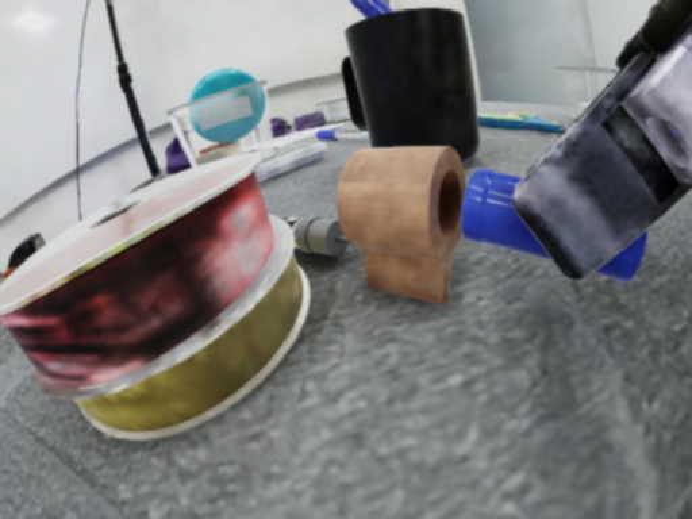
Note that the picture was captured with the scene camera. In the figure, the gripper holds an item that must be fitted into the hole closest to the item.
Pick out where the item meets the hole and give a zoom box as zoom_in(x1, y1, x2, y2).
zoom_in(290, 10, 690, 410)
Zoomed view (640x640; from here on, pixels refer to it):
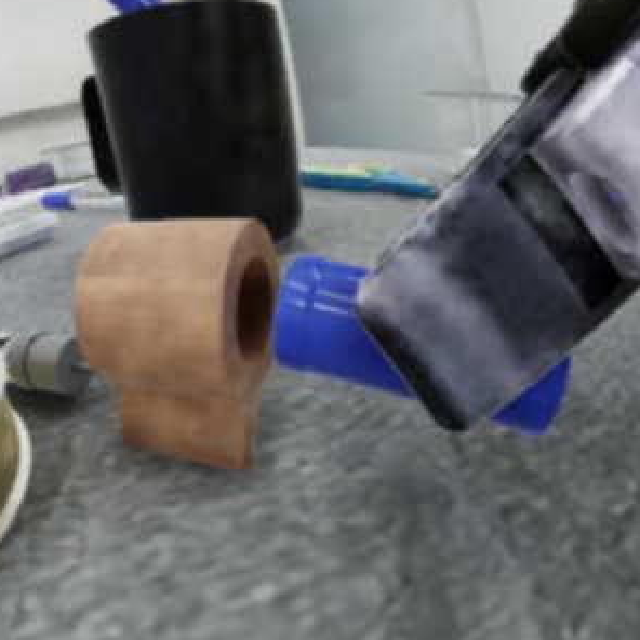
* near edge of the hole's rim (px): (236, 310)
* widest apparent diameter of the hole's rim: 111 px
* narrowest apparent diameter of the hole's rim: 35 px
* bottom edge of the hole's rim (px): (252, 366)
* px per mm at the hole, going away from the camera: 1.9
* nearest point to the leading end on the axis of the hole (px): (297, 314)
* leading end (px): (289, 310)
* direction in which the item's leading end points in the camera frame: [-0.79, -0.26, 0.55]
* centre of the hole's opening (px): (256, 311)
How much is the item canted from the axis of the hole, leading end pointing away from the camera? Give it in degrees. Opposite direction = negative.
-1
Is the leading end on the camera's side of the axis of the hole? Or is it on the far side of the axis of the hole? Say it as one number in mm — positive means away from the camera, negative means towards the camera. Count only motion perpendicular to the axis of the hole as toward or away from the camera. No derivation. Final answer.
-5.6
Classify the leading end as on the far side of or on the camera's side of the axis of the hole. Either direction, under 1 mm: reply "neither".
camera's side
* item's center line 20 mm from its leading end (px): (421, 341)
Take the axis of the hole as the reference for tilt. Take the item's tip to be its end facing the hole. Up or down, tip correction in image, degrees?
Down 7°
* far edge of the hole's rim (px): (271, 312)
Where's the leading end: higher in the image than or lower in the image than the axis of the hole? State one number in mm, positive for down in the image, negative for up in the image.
-0.6
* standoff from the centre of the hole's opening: 7.1 mm
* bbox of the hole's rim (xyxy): [236, 256, 272, 366]
